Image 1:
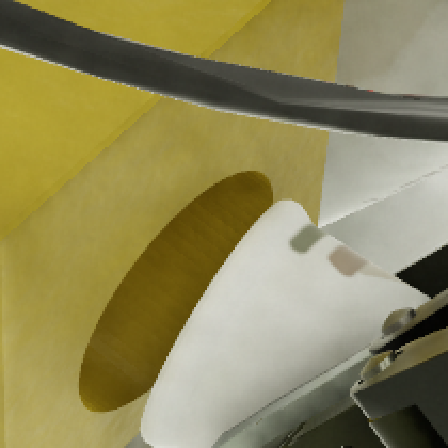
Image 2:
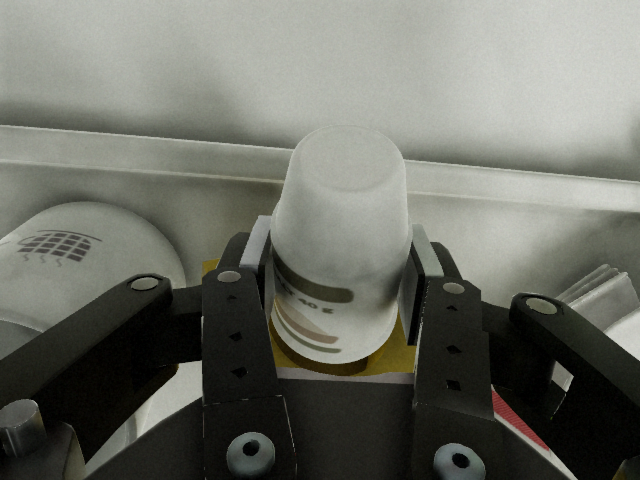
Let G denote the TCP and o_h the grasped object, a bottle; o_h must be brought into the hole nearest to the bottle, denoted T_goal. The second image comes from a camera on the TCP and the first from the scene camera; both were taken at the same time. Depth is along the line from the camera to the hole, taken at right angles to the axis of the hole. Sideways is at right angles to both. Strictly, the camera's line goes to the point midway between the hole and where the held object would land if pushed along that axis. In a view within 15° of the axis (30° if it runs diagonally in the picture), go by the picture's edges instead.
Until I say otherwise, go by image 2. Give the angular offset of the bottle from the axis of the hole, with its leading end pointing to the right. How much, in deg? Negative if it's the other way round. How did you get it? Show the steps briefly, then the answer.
Leading end at (333, 305)
50 mm back along its center line: (343, 210)
If it were straight, that would be at (380, 218)
The difference has a component of 36.8 px to the left
At about 3.8 px/mm, that's 36.8 / 3.8 = 9.7 mm
Its rear end leans asin(9.7 / 50) = 11° that way, so its leading end points to the right
Answer: 11
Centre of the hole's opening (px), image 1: (177, 292)
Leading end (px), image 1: (214, 318)
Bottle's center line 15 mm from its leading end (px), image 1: (297, 368)
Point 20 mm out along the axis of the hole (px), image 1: (276, 366)
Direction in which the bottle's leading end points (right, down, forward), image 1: [-0.85, -0.50, 0.16]
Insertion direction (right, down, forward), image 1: [-0.76, -0.55, 0.34]
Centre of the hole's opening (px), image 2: (330, 314)
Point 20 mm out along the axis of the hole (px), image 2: (345, 287)
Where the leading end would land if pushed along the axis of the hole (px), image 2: (328, 314)
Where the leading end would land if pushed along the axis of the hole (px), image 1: (180, 291)
